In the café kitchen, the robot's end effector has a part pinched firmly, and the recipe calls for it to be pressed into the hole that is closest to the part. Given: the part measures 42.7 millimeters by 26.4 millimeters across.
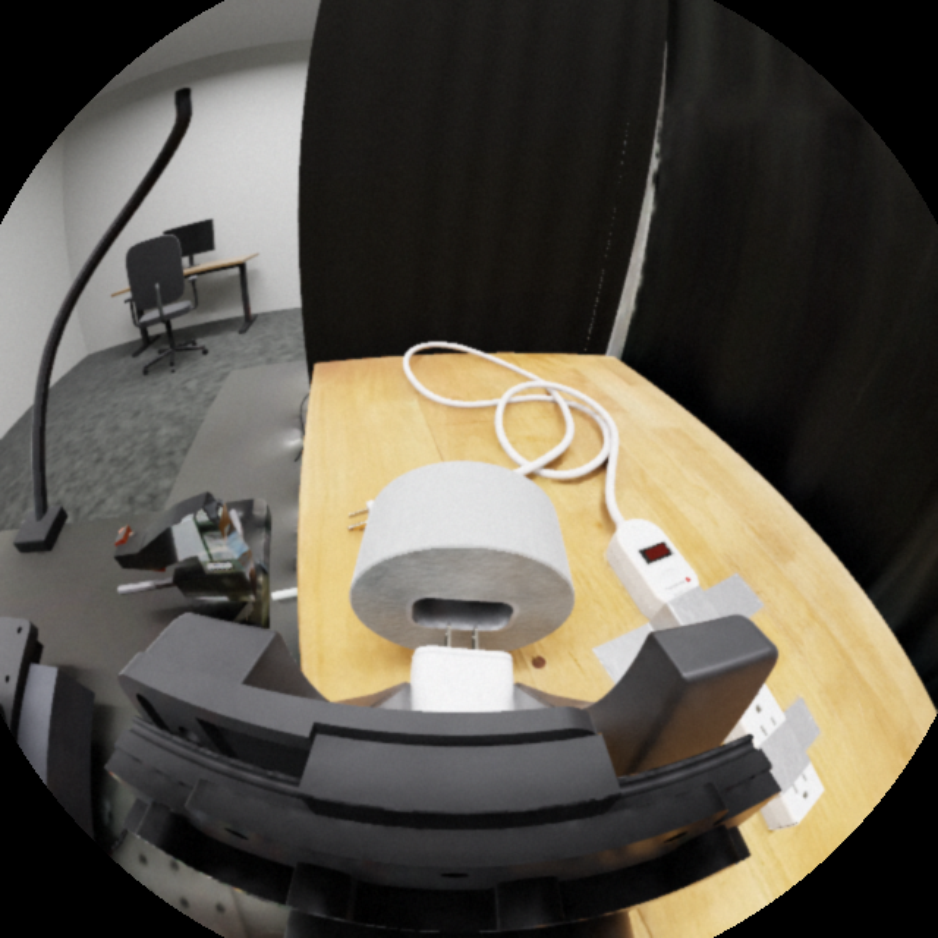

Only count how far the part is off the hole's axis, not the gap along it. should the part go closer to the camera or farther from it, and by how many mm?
closer to the camera, 8 mm
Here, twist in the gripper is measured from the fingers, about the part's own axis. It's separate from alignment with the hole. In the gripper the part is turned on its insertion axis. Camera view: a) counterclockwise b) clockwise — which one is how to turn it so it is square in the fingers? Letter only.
a
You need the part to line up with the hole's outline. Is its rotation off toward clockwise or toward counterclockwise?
It's off toward clockwise.
